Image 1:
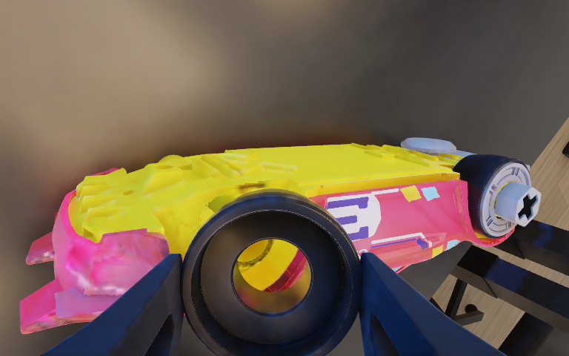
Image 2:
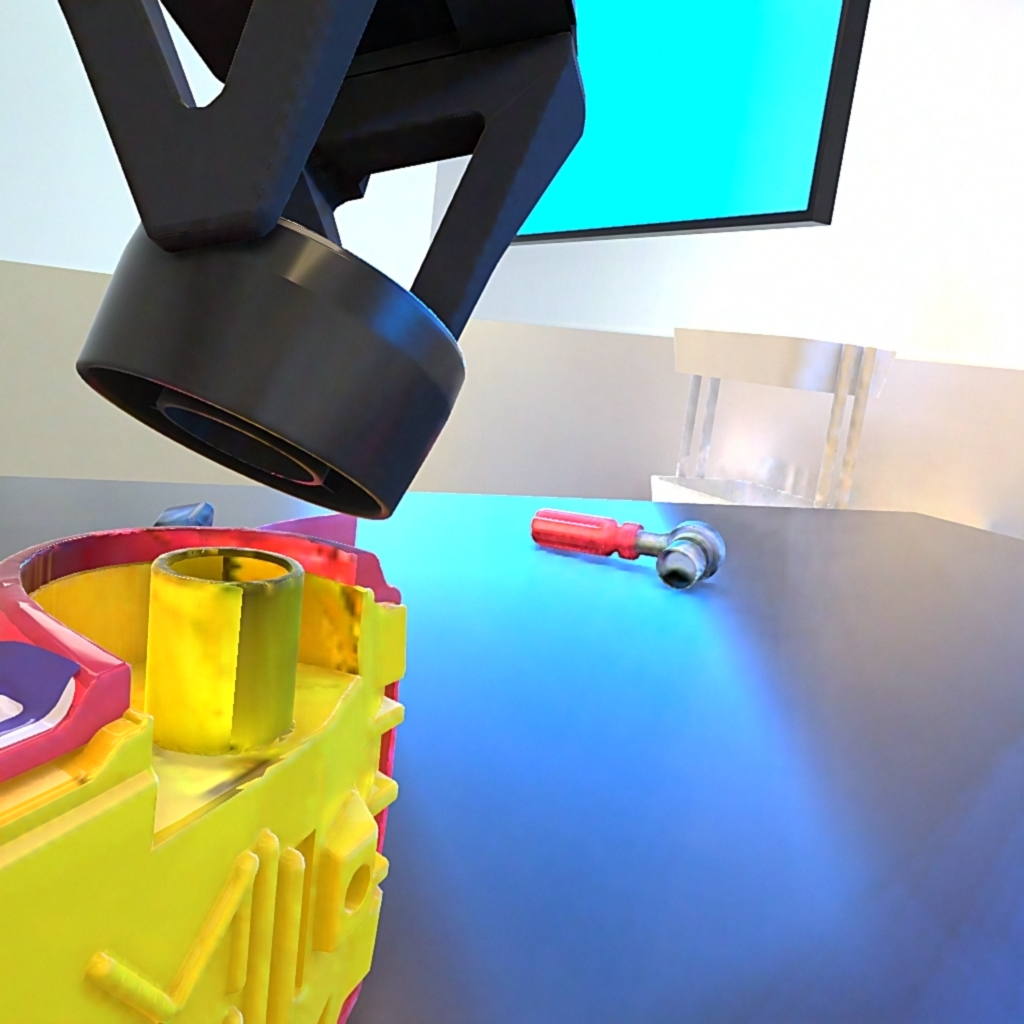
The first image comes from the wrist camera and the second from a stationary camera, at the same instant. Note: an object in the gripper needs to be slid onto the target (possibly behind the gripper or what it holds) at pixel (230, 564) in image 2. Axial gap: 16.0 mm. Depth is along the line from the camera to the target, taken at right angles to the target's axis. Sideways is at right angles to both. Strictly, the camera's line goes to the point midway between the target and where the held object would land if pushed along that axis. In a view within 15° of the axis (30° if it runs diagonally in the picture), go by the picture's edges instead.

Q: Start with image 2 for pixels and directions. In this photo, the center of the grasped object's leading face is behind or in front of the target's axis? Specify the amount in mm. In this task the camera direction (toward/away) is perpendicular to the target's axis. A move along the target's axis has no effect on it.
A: in front, 0.8 mm
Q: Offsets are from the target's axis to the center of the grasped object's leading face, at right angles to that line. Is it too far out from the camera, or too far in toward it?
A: Too far in toward the camera, 0.8 mm.
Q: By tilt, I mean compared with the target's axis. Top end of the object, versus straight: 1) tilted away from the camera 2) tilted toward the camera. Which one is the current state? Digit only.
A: 1
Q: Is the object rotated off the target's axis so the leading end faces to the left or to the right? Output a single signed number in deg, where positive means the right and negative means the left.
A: -22
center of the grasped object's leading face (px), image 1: (272, 258)
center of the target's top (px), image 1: (249, 241)
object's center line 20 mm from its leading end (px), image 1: (272, 284)
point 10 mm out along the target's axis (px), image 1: (262, 253)
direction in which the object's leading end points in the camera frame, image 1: [-0.03, -0.13, 0.99]
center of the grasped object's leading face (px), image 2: (238, 449)
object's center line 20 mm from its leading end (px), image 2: (303, 321)
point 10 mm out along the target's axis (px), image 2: (234, 492)
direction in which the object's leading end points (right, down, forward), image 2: [-0.38, 0.90, -0.22]
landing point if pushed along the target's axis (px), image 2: (231, 565)
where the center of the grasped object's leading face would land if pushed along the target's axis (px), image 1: (250, 239)
